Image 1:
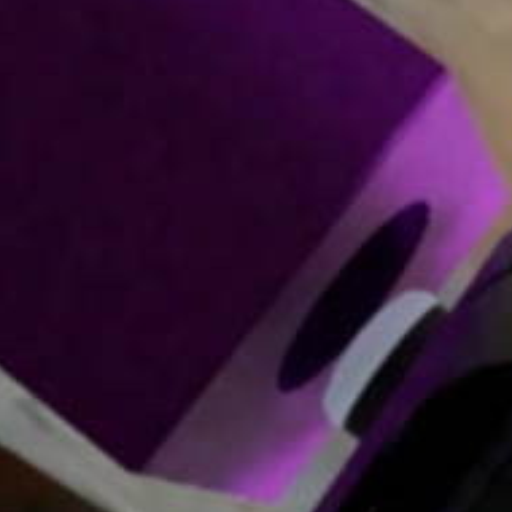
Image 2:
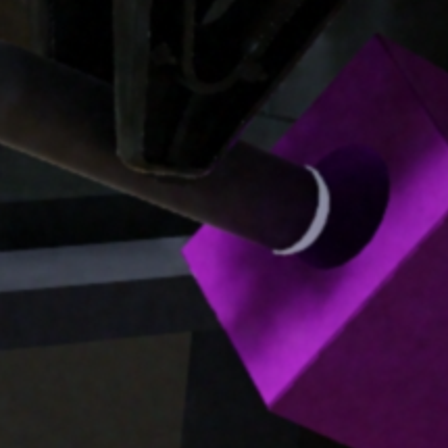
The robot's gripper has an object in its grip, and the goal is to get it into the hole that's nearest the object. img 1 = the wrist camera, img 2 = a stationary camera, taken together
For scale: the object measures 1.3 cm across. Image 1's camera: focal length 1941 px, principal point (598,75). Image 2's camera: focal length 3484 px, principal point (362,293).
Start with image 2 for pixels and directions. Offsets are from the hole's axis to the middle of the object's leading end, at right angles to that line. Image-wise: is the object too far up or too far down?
Too far down

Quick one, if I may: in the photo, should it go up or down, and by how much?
Up, 3.3 mm

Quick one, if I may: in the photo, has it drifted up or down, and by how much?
Down, 3.3 mm

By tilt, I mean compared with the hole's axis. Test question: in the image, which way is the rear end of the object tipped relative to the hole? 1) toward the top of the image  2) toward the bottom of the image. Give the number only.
2

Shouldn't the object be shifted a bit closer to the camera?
Yes

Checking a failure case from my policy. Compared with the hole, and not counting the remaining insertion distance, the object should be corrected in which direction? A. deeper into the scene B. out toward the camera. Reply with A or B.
B

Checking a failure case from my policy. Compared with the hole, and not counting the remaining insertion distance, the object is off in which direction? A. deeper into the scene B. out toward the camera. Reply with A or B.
A
